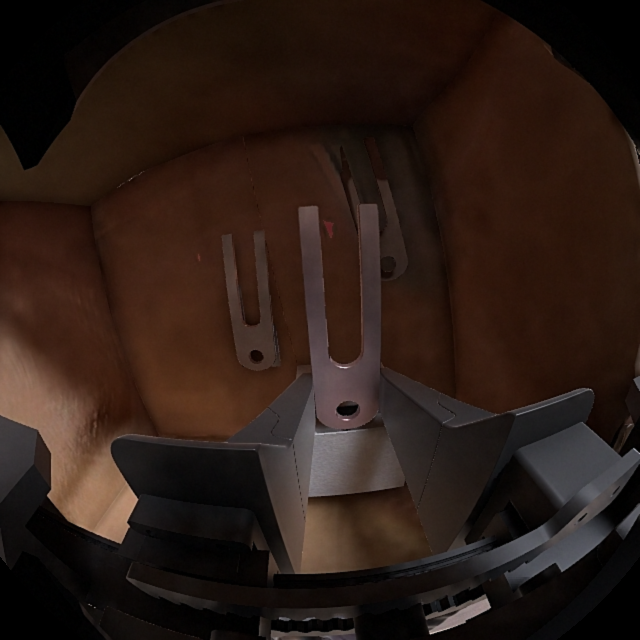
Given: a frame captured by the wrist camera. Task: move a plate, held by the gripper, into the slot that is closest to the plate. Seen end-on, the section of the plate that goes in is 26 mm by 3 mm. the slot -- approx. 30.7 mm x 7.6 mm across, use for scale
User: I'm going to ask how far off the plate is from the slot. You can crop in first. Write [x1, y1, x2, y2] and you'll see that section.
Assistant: [210, 190, 580, 560]
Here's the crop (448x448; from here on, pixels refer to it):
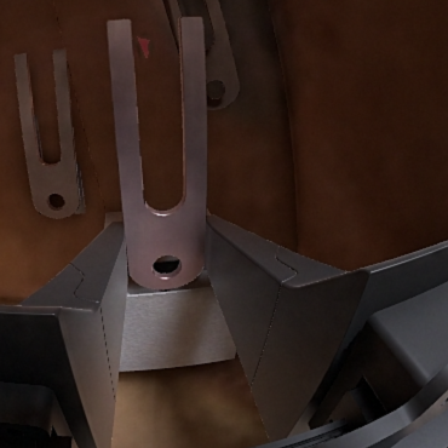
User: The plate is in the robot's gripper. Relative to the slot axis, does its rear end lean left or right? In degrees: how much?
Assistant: 1 degree right
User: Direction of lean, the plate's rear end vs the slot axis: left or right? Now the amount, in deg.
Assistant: 1 degree right
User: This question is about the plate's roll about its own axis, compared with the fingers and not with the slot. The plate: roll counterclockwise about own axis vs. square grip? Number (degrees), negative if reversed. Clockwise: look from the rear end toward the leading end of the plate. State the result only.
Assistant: 0
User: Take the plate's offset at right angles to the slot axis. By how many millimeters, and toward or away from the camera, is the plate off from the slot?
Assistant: 13.4 mm toward the camera.
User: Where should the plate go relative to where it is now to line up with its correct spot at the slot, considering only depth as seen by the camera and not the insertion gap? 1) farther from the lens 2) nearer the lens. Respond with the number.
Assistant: 1
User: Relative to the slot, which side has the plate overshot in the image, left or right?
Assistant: Right
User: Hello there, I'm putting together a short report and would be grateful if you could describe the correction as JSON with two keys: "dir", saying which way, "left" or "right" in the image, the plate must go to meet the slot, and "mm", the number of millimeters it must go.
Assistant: {"dir": "left", "mm": 1.9}
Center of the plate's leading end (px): [166, 287]
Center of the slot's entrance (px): [160, 267]
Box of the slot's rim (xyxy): [120, 258, 201, 276]
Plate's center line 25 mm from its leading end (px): [165, 225]
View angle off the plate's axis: 50 degrees
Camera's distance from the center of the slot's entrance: 13.0 cm
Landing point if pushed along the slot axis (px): [166, 289]
